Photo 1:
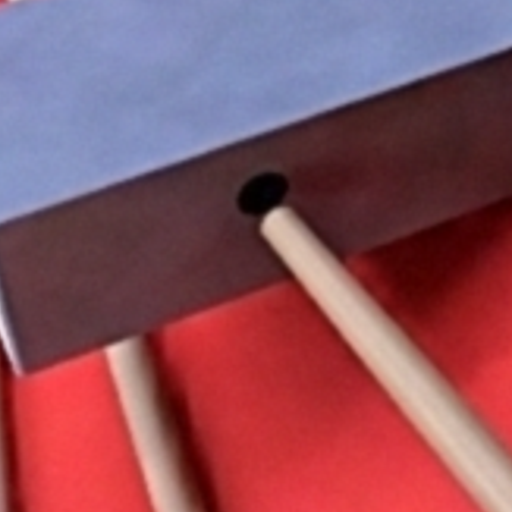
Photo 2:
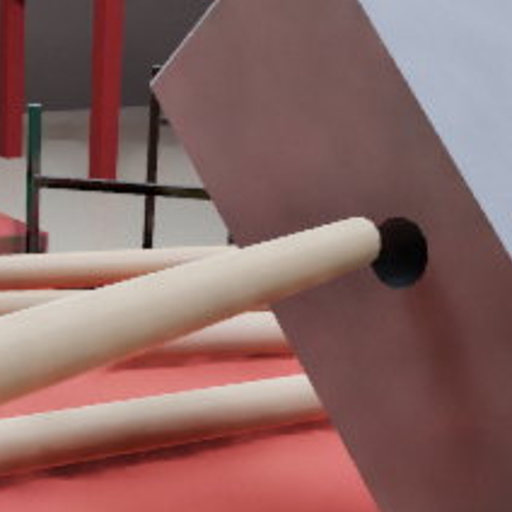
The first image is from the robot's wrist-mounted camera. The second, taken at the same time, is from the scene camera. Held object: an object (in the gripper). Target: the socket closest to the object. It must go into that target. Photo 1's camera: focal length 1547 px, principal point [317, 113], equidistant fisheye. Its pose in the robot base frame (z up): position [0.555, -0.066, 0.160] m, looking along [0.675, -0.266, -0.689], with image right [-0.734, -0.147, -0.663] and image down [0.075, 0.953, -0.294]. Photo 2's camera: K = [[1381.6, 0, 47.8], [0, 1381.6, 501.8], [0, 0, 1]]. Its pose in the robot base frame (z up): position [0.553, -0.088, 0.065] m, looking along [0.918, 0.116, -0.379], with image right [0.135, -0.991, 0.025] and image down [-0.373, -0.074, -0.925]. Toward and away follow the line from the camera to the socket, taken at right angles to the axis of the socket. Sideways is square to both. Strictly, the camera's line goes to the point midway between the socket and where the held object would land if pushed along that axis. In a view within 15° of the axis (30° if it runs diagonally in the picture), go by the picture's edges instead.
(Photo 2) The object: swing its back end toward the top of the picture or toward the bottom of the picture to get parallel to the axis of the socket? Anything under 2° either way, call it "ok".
Up
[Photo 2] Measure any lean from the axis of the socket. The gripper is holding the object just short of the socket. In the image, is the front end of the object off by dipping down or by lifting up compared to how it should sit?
up
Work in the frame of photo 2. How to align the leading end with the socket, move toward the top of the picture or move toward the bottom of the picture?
Down
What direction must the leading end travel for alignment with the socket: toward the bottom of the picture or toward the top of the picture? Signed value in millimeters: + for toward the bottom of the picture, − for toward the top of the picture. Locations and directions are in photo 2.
1.6
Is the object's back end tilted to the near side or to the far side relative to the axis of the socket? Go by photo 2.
Near side
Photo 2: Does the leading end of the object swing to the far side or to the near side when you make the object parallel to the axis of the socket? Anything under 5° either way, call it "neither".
neither
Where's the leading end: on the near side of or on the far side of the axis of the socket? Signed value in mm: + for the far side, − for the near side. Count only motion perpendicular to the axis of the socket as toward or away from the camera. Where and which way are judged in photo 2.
-1.1
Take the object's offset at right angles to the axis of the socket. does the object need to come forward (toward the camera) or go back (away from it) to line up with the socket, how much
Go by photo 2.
back, 1.1 mm
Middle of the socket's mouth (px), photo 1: [262, 193]
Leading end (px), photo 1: [275, 219]
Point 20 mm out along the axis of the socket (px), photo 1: [340, 313]
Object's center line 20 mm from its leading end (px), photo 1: [374, 336]
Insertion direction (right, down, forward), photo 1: [-0.43, -0.60, 0.67]
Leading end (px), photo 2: [363, 240]
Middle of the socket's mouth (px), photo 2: [398, 253]
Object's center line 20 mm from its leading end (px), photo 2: [212, 290]
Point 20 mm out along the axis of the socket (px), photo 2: [243, 281]
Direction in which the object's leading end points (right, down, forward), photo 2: [0.73, -0.31, 0.61]
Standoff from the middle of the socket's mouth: 5.8 mm
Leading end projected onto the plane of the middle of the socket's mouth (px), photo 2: [405, 233]
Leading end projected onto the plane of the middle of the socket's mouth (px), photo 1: [254, 185]
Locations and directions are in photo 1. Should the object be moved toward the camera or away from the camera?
away from the camera
